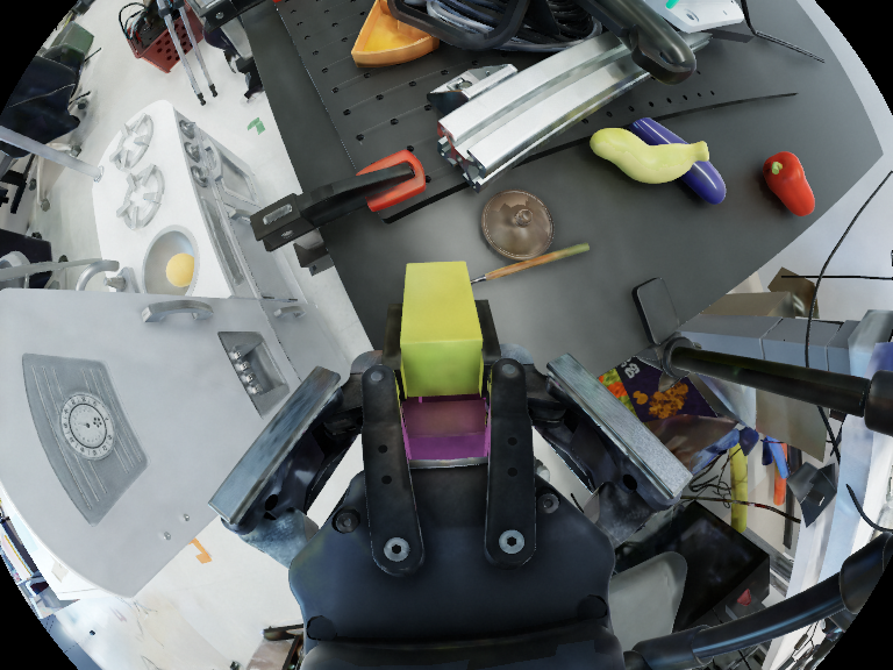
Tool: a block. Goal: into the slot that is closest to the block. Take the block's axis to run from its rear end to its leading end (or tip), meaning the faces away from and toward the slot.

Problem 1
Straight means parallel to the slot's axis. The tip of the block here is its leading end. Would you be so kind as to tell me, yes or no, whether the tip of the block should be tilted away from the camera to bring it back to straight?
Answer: No
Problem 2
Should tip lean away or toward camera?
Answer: toward
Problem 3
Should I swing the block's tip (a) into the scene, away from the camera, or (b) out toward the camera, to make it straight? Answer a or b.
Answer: b
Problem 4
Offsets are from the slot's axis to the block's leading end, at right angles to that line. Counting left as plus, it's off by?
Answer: 4.9 mm
